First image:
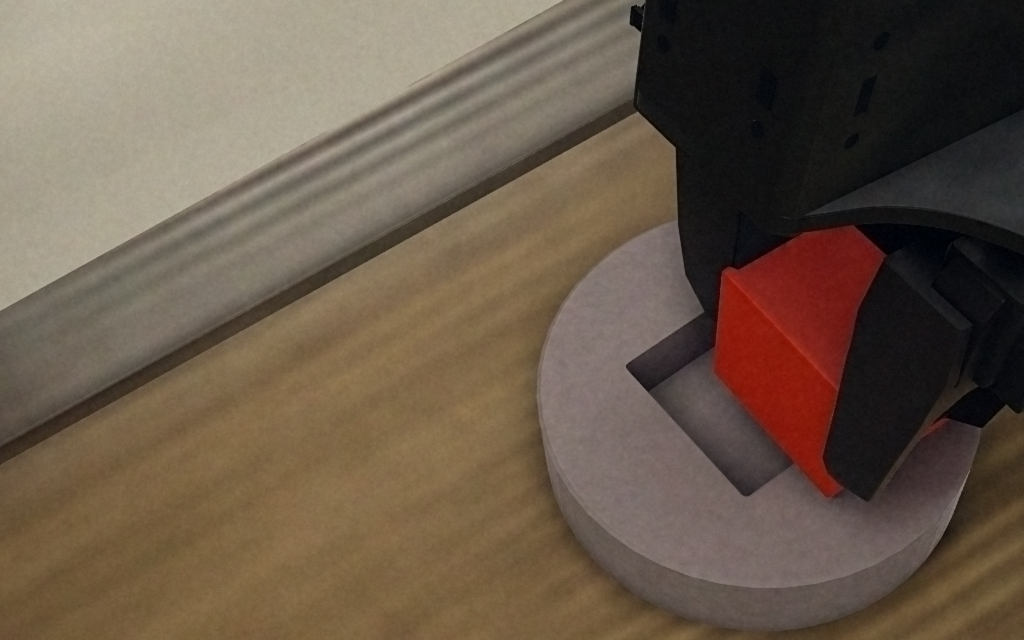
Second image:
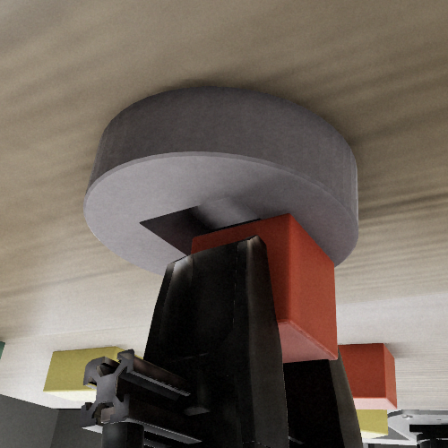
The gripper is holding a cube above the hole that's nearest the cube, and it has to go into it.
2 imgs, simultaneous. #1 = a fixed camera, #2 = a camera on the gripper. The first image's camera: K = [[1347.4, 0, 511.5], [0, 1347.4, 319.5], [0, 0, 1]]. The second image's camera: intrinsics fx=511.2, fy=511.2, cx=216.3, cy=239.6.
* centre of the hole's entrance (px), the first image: (755, 379)
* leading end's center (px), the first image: (836, 390)
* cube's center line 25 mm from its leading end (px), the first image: (857, 300)
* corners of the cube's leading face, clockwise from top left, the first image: (710, 371), (845, 290), (966, 409), (827, 501)
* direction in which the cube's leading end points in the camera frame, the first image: [0.07, 0.58, 0.81]
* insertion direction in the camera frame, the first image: [0.10, 0.55, 0.83]
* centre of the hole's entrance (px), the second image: (218, 237)
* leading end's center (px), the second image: (265, 249)
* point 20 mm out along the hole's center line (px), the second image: (210, 307)
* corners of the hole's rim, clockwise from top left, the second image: (137, 222), (235, 195), (296, 251), (206, 268)
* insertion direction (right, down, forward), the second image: [0.11, -0.88, 0.46]
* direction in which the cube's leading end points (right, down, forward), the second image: [0.07, -0.87, 0.49]
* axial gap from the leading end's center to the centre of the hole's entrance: 1 mm
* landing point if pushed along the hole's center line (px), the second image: (265, 247)
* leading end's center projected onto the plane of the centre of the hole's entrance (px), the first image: (836, 392)
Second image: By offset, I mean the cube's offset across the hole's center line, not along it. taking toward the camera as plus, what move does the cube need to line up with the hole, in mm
+3 mm
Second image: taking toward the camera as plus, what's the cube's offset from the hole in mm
-3 mm
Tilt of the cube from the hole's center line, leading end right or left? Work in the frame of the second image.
left
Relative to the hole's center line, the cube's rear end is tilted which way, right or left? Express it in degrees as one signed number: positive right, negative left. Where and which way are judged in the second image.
2
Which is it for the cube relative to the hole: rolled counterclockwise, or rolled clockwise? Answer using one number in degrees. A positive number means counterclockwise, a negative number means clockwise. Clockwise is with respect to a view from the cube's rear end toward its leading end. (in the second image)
-2
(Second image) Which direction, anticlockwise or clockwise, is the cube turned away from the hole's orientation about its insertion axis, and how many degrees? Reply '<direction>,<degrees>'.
clockwise,2
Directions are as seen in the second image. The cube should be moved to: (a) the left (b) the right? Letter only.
a
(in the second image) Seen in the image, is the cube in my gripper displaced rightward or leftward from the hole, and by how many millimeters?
Rightward, 13 mm
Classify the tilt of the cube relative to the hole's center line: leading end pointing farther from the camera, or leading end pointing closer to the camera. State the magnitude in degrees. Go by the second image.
farther, 2 degrees
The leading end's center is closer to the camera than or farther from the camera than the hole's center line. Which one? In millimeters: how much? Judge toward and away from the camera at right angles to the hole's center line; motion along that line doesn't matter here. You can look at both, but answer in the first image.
0 mm
